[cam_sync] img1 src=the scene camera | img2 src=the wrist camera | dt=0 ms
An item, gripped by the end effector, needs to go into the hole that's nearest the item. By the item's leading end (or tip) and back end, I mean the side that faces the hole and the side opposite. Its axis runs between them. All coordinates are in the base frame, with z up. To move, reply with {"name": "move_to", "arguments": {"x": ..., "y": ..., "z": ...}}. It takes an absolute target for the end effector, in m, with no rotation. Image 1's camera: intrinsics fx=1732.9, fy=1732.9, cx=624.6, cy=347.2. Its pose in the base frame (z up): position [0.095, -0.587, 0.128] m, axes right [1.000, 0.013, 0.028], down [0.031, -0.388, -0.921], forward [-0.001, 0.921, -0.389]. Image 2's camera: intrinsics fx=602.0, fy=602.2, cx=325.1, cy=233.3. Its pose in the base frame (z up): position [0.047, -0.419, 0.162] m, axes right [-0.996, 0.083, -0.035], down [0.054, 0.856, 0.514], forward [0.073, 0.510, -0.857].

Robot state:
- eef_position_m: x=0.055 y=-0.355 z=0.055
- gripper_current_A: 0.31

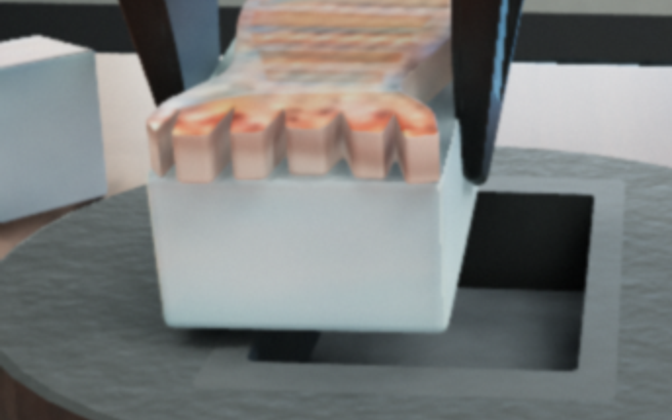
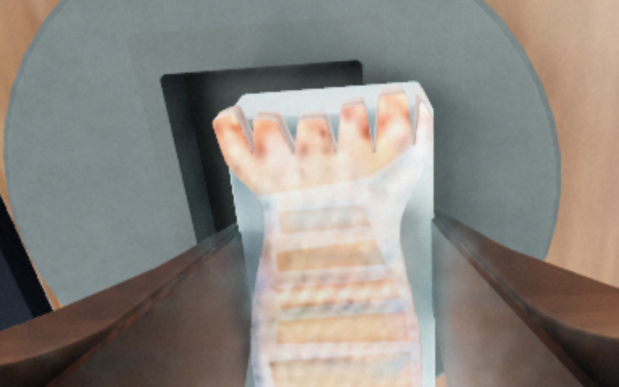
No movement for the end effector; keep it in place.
{"name": "move_to", "arguments": {"x": 0.055, "y": -0.355, "z": 0.055}}
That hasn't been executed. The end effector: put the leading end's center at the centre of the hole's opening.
{"name": "move_to", "arguments": {"x": 0.069, "y": -0.356, "z": 0.049}}
